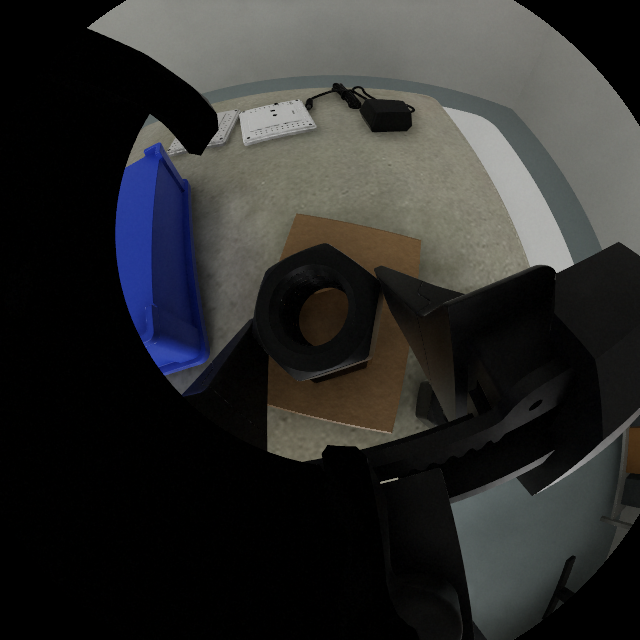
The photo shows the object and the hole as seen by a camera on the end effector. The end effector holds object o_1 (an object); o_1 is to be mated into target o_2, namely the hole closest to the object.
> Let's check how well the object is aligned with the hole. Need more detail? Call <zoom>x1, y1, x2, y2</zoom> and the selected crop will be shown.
<zoom>190, 200, 420, 430</zoom>
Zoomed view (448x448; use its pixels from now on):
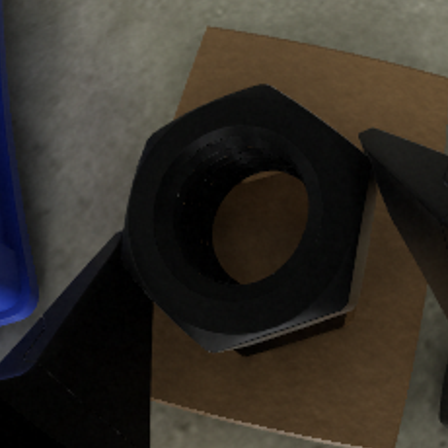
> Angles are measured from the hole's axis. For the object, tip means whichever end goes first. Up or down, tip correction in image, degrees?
Down 6°
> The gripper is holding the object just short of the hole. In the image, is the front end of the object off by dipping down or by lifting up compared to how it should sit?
up
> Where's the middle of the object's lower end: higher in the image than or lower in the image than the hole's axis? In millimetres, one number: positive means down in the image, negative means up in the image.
-1.1
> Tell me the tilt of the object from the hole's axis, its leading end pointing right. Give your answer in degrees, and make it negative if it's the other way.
16
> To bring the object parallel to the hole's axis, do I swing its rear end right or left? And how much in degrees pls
16° right
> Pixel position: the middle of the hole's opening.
(269, 247)
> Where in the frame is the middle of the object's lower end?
(269, 231)
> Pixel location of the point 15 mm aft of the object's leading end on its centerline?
(253, 222)
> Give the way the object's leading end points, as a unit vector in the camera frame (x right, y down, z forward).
[0.29, 0.15, 0.95]
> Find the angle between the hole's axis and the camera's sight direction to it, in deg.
14
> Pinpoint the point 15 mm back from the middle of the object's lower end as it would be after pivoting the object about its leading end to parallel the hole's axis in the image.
(270, 214)
